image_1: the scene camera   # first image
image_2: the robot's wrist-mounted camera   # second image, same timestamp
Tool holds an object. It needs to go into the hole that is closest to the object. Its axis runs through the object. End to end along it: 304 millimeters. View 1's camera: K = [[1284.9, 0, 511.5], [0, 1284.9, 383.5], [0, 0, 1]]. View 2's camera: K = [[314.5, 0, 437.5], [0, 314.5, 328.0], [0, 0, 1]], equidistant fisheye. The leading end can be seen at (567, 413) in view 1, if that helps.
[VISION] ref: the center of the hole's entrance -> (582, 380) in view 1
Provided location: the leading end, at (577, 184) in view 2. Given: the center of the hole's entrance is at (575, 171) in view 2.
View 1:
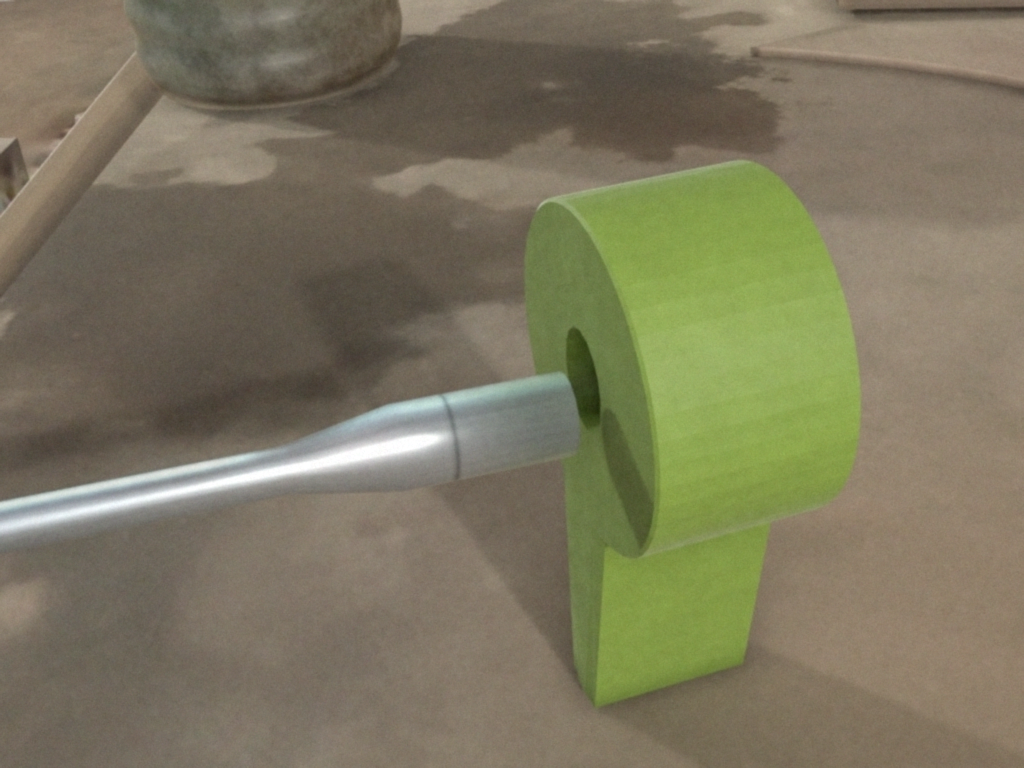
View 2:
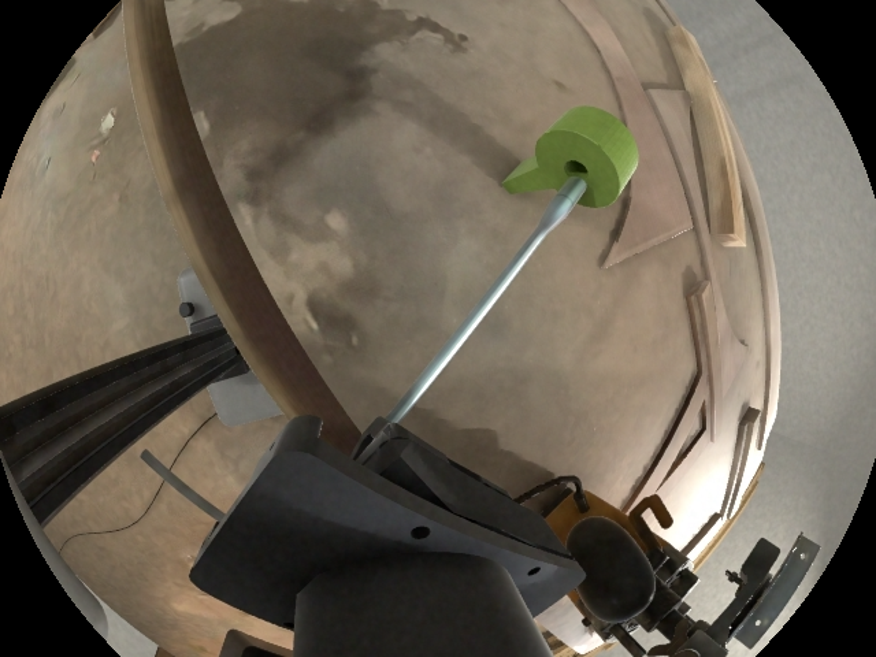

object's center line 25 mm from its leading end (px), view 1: (424, 445)
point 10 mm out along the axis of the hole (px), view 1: (528, 393)
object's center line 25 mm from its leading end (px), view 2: (559, 207)
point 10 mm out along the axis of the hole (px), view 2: (568, 179)
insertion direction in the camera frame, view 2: [0.64, -0.77, 0.08]
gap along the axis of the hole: 5 mm
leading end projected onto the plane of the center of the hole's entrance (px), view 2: (580, 179)
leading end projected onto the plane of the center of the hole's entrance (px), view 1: (597, 406)

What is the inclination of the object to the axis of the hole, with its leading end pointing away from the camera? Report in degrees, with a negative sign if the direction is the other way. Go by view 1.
1

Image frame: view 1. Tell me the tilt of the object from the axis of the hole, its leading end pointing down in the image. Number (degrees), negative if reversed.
1

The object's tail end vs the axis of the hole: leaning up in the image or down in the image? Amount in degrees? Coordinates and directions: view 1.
1° up

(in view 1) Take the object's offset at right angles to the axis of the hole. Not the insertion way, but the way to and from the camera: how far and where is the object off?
5 mm too close to the camera

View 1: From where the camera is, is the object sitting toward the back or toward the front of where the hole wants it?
front

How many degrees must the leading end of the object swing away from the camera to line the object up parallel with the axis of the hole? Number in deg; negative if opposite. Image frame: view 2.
-1

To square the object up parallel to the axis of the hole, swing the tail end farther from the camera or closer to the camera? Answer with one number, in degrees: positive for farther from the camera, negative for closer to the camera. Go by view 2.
1

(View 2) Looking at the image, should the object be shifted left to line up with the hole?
Yes

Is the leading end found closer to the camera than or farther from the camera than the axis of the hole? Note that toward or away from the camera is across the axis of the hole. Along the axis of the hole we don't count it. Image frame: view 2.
farther

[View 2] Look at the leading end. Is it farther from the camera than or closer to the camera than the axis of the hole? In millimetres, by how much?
4 mm farther
